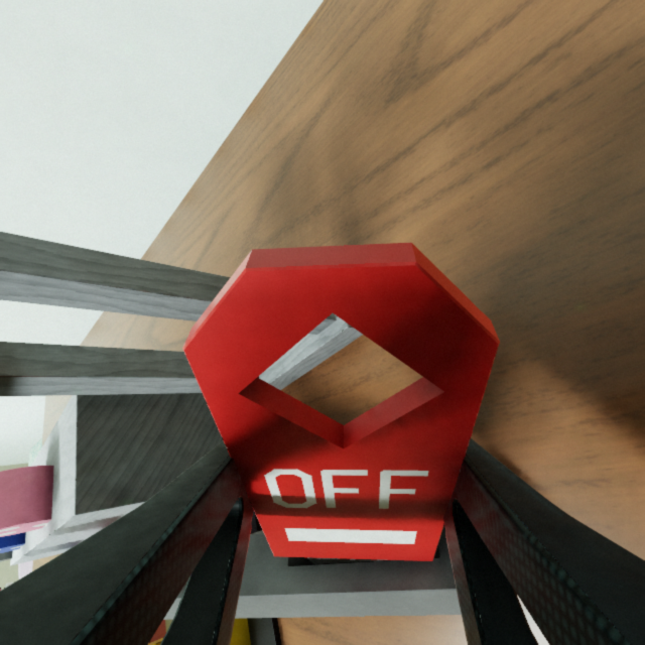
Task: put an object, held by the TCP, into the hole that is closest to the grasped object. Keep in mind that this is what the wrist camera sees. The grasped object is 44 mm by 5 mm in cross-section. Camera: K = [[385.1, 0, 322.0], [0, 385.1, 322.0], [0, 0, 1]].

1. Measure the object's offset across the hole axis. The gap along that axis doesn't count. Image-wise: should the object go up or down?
Up

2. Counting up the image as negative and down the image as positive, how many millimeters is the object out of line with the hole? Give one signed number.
+2.3 mm

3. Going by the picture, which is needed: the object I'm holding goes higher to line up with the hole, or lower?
higher

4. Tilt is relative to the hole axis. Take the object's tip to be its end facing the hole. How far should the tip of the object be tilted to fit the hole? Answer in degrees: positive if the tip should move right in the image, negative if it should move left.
+16°

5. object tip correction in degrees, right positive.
16
